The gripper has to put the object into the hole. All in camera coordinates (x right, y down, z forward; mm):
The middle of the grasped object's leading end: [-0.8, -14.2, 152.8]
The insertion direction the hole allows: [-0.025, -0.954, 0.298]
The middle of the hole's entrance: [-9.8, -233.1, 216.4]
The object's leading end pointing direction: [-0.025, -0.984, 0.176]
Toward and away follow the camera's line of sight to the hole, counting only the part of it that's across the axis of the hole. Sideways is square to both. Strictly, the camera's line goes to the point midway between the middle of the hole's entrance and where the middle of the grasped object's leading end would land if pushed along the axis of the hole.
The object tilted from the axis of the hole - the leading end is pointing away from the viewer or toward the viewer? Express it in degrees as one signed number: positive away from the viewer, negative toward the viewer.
-7.2
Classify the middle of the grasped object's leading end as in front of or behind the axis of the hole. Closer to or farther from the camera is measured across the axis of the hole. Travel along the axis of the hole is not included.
behind
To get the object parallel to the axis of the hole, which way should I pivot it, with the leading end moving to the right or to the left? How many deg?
right, 0.1 degrees
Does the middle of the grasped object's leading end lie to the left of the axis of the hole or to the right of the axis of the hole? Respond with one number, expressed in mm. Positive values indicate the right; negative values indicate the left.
3.4
